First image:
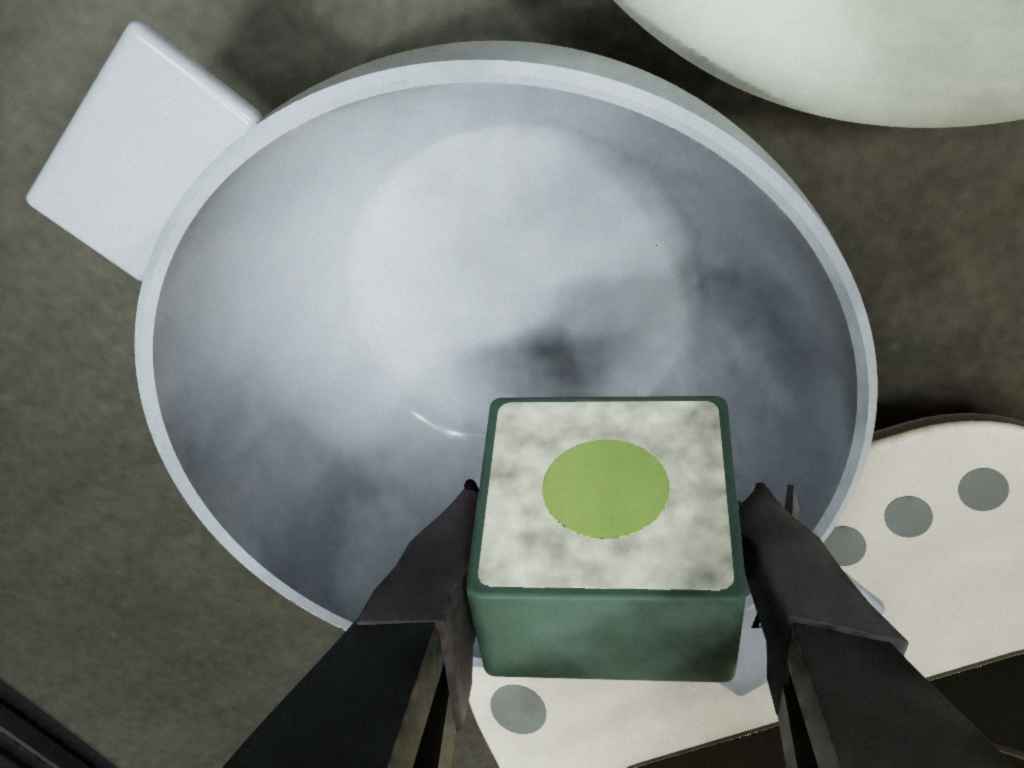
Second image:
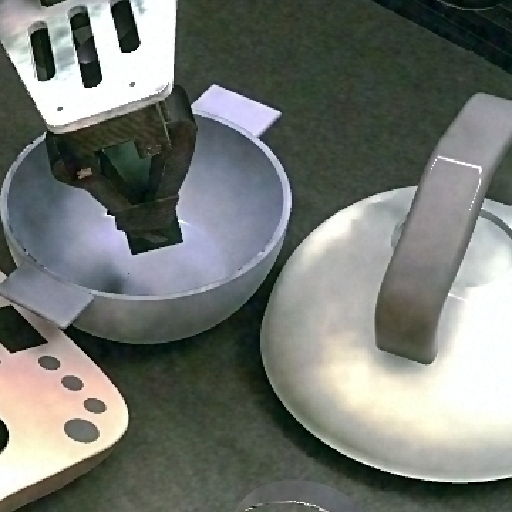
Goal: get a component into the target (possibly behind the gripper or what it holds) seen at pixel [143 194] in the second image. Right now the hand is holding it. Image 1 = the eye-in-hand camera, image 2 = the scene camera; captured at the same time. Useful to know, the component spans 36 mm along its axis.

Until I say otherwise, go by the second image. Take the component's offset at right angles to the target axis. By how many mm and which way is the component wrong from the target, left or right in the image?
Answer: 3.0 mm right
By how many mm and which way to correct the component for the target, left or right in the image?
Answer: 3.0 mm left
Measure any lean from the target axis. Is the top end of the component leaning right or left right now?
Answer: Left
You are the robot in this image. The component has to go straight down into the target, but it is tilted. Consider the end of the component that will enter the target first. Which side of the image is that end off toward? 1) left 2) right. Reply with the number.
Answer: 2
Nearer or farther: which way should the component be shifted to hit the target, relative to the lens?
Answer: Farther
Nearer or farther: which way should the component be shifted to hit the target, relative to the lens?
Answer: Farther
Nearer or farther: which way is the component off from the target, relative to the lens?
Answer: Nearer
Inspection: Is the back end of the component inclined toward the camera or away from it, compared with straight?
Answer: The back end is inclined 1.7° toward the camera.
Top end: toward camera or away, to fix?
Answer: away
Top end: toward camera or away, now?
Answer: toward
